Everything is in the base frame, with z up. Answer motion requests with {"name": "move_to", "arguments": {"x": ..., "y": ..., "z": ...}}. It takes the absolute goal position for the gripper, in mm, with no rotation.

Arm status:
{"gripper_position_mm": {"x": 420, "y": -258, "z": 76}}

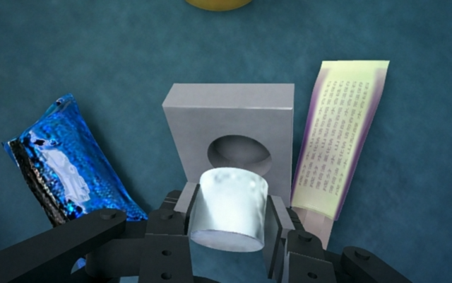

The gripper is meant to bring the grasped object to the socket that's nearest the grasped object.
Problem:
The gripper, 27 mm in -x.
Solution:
{"name": "move_to", "arguments": {"x": 393, "y": -258, "z": 76}}
